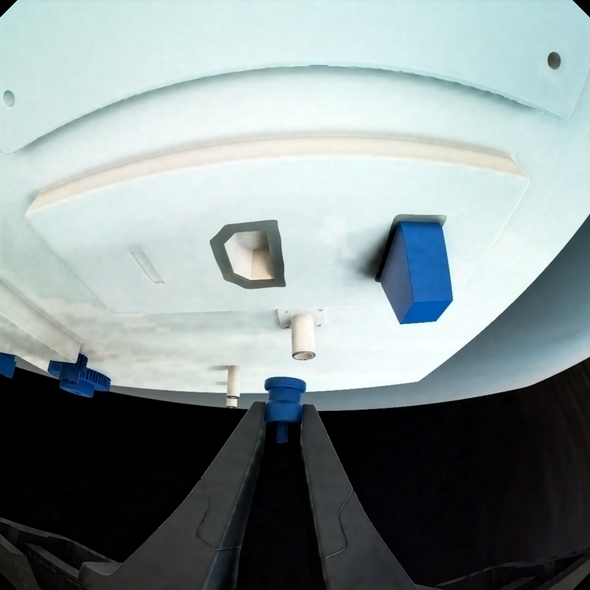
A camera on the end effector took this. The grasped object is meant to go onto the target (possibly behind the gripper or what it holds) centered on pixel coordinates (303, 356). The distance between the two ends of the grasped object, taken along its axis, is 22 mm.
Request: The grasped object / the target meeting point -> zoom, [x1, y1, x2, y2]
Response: [220, 330, 350, 460]
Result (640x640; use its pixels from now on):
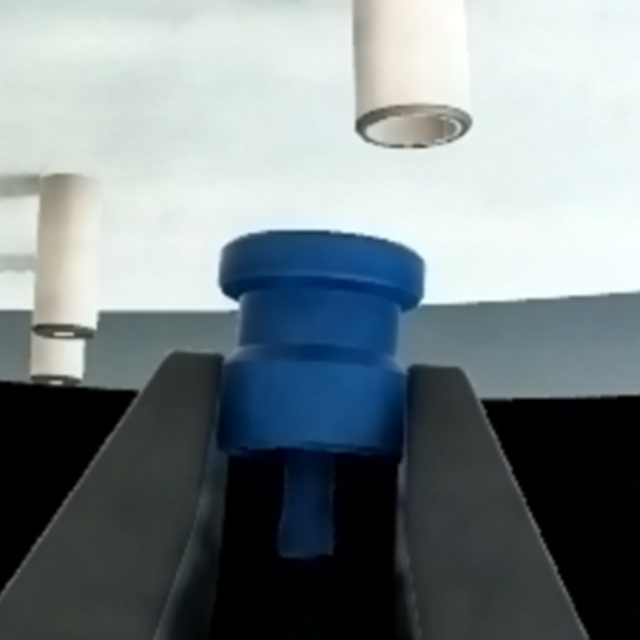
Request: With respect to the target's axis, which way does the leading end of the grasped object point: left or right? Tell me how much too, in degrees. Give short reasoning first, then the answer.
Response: Leading end at (323, 253)
20 mm back along its center line: (306, 530)
If it were straight, that would be at (329, 530)
The difference has a component of 23.3 px left
At about 14.83 px/mm, that's 23.3 / 14.83 = 1.6 mm
Its back end leans asin(1.6 / 20) = 5° that way, so its leading end points right
So: Right, 5 deg
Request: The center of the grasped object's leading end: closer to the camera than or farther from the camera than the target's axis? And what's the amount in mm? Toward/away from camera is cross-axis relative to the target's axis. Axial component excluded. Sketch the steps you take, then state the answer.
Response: Leading end at (323, 253), target at (413, 131)
Gap along the axis ≈ 8.0 mm
Pushed straight on, it lands at (321, 149)
Its miss has a component of 15.2 px farther from the camera
Scale that way ≈ 4.42 px/mm
Offset = 15.2 / 4.42 = 3.4 mm
So: Farther, 3.4 mm
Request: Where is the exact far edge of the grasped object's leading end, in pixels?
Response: (327, 277)
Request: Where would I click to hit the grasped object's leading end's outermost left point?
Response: (220, 247)
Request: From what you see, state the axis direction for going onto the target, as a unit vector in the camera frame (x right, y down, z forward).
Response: [-0.03, -0.85, 0.53]
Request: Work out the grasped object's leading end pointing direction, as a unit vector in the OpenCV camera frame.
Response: [0.05, -0.85, 0.53]
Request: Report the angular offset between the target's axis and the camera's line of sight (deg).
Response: 71 deg
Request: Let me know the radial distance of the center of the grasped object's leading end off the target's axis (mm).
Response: 7.5 mm
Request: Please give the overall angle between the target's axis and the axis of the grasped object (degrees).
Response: 5 deg
